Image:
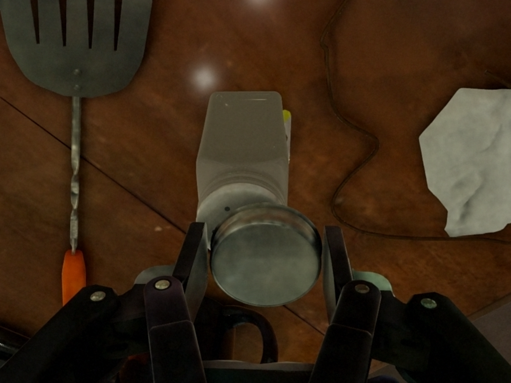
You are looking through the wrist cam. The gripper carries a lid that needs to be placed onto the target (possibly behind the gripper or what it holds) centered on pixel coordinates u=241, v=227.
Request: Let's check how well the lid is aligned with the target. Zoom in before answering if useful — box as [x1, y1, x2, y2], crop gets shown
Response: [90, 100, 360, 370]
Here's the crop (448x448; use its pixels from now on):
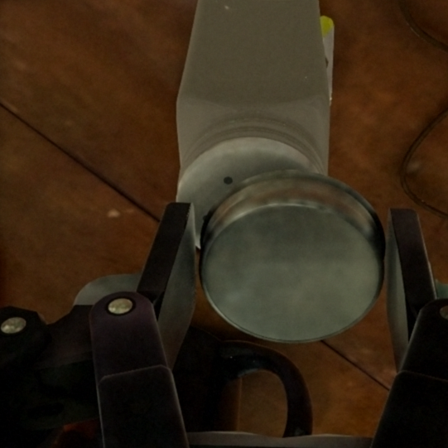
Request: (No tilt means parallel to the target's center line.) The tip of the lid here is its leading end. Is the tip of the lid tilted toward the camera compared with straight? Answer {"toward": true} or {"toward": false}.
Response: {"toward": false}
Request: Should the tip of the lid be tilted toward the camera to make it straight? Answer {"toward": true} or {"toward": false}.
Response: {"toward": true}
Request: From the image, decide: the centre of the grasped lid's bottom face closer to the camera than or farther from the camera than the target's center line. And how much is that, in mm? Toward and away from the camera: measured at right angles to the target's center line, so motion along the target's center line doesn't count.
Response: Closer, 1 mm
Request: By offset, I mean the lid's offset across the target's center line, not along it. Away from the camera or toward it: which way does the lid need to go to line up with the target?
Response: away
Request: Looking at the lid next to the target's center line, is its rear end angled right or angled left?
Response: Left
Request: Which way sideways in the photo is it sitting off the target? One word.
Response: right
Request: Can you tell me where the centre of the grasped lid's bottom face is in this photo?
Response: (292, 246)
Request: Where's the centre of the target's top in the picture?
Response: (250, 211)
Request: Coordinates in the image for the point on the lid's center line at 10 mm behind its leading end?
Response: (291, 273)
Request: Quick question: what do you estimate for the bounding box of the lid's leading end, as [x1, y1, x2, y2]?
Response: [200, 168, 385, 315]
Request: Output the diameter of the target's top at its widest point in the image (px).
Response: 151 px
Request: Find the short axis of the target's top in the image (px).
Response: 119 px
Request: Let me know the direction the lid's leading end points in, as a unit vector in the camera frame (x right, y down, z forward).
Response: [0.04, -0.52, 0.85]
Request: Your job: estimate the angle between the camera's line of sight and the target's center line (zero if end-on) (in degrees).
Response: 38°
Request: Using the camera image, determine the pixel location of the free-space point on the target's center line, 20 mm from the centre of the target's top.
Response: (247, 263)
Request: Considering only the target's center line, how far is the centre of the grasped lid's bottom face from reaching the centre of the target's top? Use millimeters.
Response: 15 mm
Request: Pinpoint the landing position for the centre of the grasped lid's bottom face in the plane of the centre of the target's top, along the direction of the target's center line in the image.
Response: (292, 207)
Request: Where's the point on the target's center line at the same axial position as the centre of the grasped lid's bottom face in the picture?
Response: (248, 249)
